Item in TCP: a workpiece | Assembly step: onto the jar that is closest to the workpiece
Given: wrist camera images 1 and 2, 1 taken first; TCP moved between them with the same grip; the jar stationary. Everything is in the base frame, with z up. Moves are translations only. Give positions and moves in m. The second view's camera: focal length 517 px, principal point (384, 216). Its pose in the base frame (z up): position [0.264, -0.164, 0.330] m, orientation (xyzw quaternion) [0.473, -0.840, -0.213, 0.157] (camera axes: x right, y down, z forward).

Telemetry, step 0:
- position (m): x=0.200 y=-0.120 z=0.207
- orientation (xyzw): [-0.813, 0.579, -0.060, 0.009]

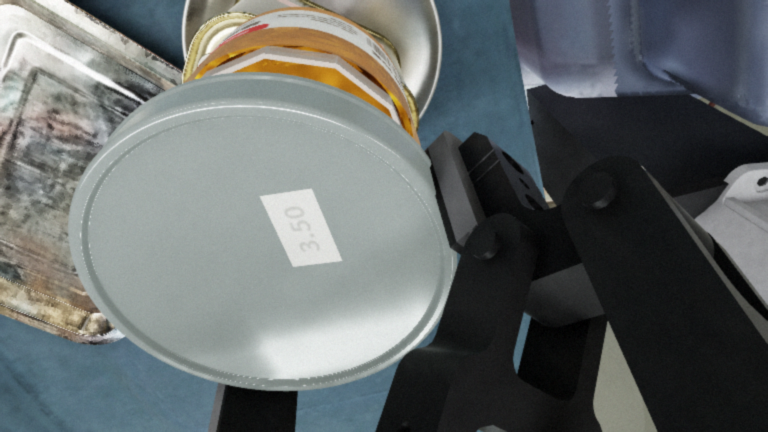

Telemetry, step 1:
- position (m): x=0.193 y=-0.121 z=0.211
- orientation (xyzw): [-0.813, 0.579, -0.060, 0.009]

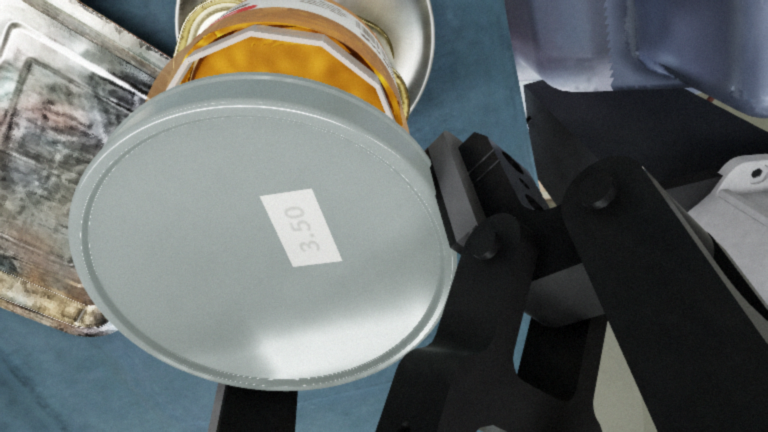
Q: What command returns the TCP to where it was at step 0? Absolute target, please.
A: x=0.200 y=-0.120 z=0.207
